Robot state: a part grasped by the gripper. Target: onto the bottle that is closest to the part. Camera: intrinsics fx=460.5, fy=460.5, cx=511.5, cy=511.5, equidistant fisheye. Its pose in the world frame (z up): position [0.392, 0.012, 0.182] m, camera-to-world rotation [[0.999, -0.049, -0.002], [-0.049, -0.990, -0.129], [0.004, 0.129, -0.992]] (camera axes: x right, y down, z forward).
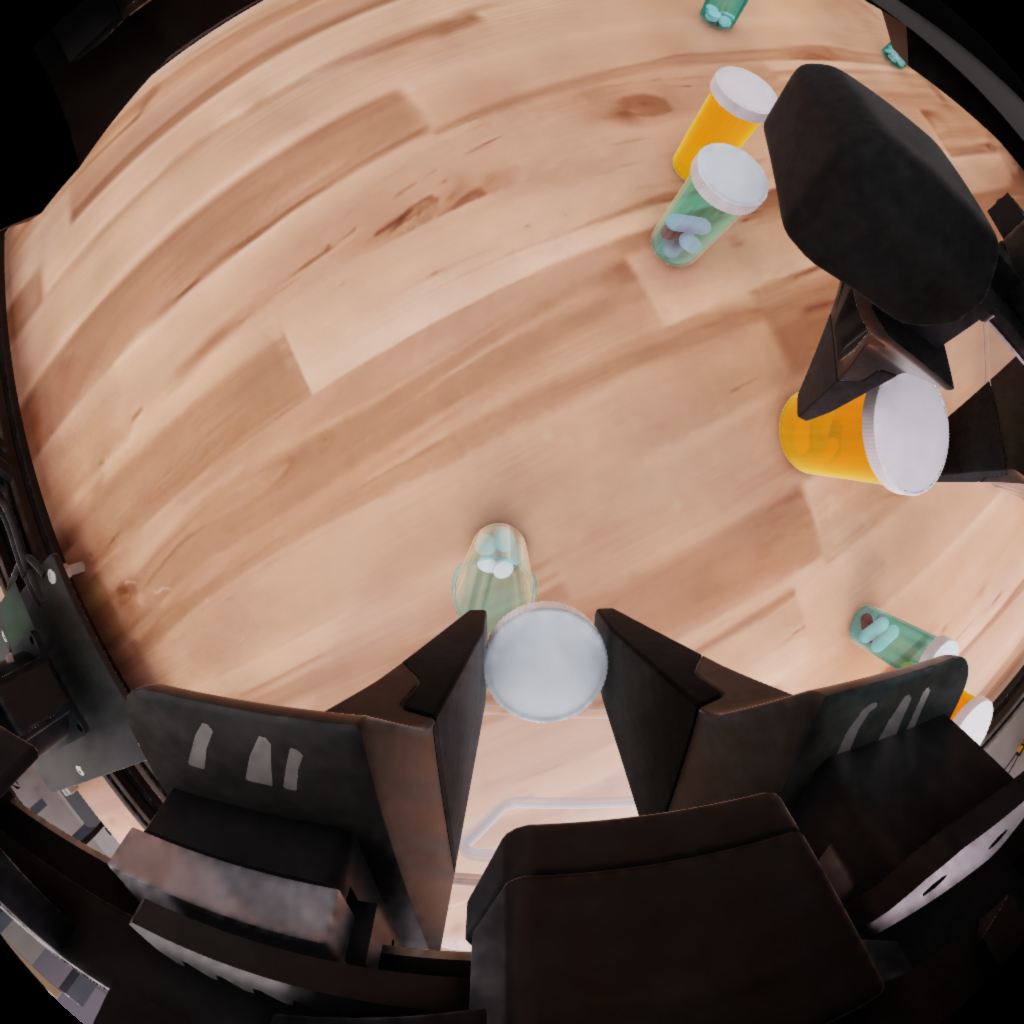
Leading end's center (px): (544, 658)
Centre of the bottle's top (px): (493, 596)
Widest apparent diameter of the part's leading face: 119 px
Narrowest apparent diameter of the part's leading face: 110 px
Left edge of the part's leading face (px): (484, 659)
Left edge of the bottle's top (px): (452, 597)
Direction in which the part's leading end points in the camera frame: [0.01, -0.02, 1.00]
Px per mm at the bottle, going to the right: 3.6
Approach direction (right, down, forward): [0.00, -0.13, 0.99]
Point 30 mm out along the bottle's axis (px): (488, 639)
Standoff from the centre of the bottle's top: 28 mm

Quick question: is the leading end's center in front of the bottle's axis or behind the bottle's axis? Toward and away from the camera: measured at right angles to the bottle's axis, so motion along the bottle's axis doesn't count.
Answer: Behind

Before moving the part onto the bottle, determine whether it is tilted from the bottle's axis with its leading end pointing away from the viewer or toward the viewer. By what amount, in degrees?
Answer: Away, 6°

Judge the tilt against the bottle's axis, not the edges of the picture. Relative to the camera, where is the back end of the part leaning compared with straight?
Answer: Toward the camera

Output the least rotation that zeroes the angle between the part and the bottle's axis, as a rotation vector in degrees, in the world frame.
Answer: [6, 1, 0]

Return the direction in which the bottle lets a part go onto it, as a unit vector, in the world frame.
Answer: [0.00, 0.00, -1.00]

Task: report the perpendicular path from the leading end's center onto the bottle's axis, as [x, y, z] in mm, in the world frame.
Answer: [-11.8, 6.0, 0.0]
